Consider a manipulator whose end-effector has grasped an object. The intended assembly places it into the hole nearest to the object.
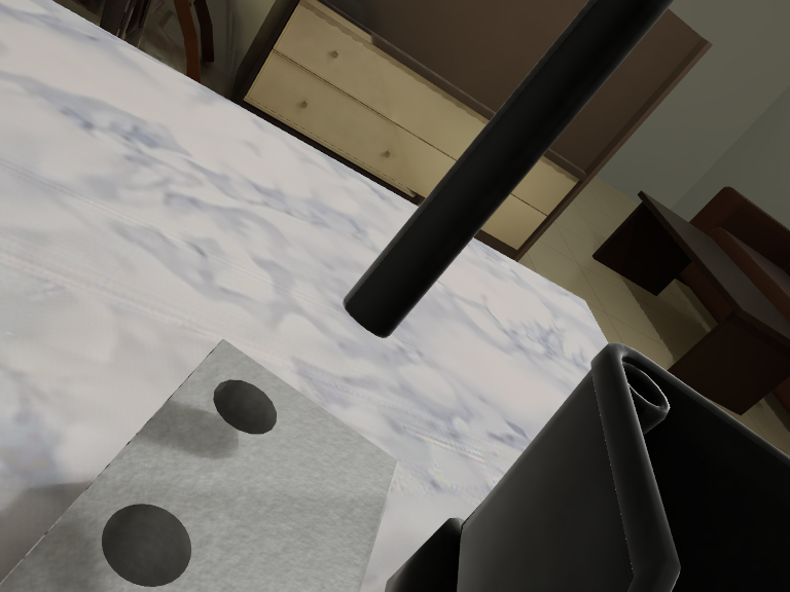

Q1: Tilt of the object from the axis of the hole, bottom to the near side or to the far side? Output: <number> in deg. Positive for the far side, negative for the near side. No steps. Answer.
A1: -16
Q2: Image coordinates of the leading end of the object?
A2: (364, 319)
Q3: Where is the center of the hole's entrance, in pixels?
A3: (245, 406)
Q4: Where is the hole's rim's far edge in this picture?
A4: (260, 388)
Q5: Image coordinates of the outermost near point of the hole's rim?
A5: (230, 425)
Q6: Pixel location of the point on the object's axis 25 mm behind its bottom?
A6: (443, 225)
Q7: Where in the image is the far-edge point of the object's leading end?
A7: (367, 313)
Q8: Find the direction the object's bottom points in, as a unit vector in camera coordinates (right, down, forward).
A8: [-0.63, 0.75, 0.17]
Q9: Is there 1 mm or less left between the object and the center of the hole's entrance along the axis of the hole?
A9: No
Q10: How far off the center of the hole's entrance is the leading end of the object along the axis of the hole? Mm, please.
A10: 35.5 mm
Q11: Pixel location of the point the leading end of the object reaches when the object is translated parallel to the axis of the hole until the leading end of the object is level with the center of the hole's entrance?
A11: (279, 427)
